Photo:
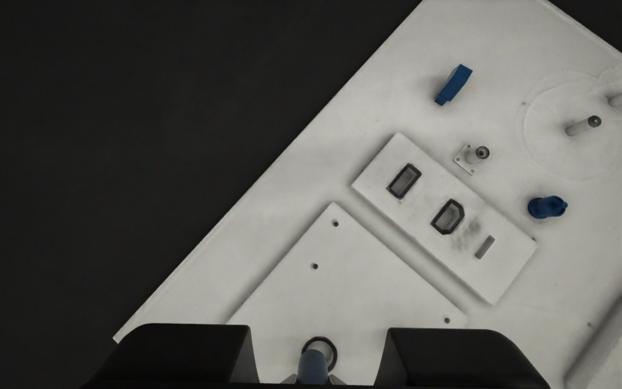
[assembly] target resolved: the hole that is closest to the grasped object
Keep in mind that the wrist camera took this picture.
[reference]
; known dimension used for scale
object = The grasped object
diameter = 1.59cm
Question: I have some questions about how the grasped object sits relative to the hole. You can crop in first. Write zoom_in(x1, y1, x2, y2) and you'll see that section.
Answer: zoom_in(270, 289, 370, 389)
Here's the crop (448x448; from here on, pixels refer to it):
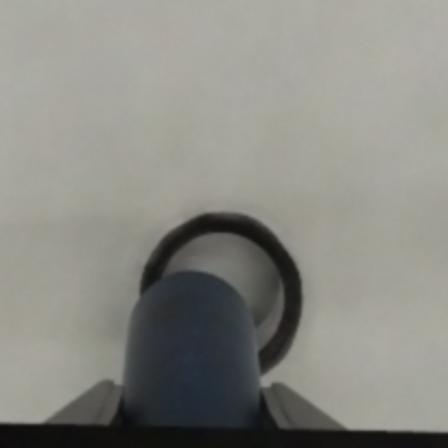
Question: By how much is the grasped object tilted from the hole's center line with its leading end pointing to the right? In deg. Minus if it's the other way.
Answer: 1
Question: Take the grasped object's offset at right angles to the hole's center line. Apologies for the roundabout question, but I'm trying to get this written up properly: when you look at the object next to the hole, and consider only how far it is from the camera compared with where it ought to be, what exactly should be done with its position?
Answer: Move it farther from the camera
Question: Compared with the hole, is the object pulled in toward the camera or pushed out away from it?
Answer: Pulled in
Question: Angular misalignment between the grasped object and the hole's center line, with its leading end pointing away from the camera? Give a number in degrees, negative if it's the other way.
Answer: -1
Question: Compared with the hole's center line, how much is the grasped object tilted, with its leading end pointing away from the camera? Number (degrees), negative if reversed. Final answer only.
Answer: -1
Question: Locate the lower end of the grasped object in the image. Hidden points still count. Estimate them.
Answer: (191, 336)
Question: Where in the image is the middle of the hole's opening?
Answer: (221, 299)
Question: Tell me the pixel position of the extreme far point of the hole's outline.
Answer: (224, 367)
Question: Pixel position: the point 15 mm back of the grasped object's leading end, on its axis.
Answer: (191, 394)
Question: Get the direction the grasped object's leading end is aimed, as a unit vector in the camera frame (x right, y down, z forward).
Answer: [0.00, 0.13, 0.99]
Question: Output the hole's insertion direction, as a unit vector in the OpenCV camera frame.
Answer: [0.00, 0.15, 0.99]
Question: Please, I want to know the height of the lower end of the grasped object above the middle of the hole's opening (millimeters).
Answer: 13.9
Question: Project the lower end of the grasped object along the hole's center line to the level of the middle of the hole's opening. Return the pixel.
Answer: (190, 293)
